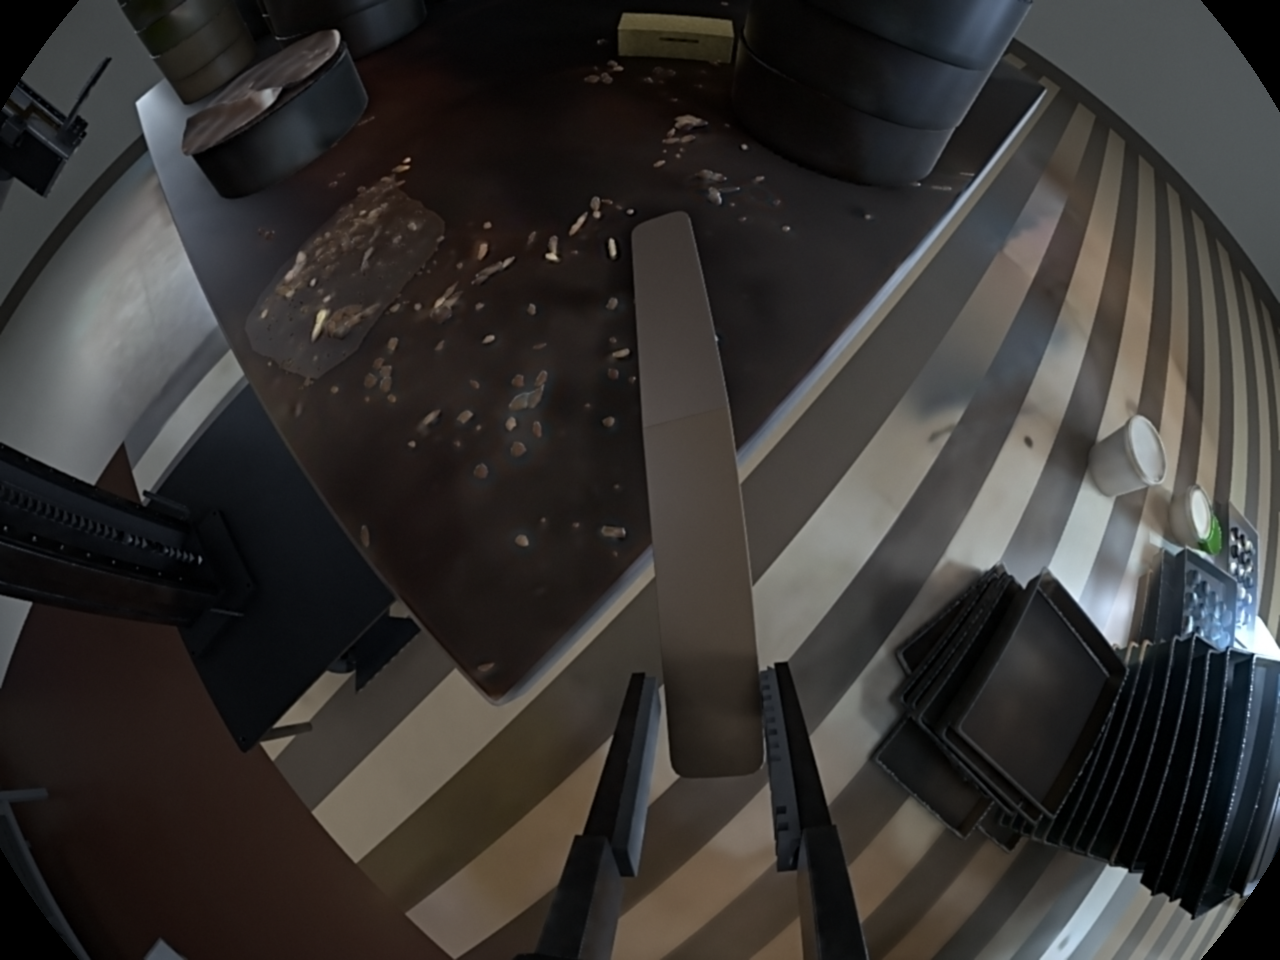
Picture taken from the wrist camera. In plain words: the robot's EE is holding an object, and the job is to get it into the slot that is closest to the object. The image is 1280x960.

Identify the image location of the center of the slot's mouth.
(679, 40)
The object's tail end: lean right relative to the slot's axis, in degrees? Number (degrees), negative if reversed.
7
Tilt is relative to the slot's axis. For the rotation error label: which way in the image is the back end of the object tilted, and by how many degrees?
Right, 7°
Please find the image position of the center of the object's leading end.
(658, 217)
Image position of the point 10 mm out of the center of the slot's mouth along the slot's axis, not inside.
(678, 44)
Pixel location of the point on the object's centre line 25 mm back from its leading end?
(663, 249)
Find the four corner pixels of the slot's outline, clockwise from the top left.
(659, 37), (698, 40), (698, 43), (659, 40)
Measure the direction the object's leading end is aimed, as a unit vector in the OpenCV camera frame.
[-0.05, -0.90, 0.44]
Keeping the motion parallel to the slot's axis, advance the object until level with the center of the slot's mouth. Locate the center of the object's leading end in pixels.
(675, 37)
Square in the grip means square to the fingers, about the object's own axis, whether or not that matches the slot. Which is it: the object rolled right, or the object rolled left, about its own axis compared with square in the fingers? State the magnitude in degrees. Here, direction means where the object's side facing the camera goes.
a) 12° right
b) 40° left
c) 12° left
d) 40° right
c
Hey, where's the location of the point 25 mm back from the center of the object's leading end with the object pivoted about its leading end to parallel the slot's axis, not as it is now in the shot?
(655, 255)
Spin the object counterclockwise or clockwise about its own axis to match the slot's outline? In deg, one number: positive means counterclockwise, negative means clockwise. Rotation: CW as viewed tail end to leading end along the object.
-23
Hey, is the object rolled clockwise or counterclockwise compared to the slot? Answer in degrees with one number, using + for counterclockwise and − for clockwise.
23
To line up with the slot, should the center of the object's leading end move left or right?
right
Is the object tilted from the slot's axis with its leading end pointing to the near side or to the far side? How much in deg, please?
9° to the far side
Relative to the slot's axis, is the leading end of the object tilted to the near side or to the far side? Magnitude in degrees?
9° to the far side
